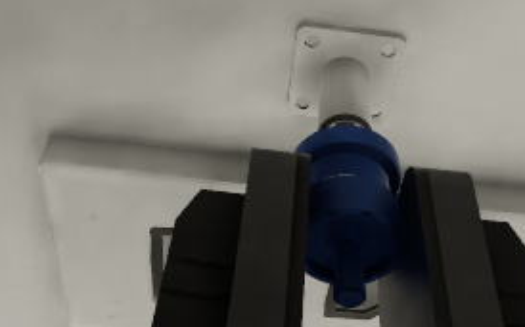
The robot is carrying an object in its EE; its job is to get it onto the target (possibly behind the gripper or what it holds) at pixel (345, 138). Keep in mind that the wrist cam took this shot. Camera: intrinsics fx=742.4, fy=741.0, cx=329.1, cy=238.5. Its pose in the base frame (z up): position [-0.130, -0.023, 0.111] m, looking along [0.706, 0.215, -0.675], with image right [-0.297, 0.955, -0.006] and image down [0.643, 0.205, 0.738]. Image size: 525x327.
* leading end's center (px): (344, 166)
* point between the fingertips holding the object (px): (347, 256)
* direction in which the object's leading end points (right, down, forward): [0.00, -0.72, 0.69]
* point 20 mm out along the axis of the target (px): (346, 234)
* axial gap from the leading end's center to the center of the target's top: 14.5 mm
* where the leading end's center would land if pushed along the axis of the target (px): (344, 99)
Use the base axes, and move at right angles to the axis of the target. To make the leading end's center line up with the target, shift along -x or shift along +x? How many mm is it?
+x, 6.8 mm
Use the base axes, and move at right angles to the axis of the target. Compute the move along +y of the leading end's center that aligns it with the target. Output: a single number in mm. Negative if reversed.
2.4
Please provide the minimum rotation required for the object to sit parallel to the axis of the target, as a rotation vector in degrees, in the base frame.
[0, 1, 0]
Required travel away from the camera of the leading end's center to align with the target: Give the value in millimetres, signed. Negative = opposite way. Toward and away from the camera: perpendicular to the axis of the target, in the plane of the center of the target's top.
7.2
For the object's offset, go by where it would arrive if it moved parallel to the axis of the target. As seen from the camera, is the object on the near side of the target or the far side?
near
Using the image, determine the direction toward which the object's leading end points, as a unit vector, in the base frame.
[0.02, 0.00, -1.00]
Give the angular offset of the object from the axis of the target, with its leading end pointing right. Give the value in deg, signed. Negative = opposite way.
0
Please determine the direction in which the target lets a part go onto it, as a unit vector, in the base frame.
[0.00, 0.00, -1.00]
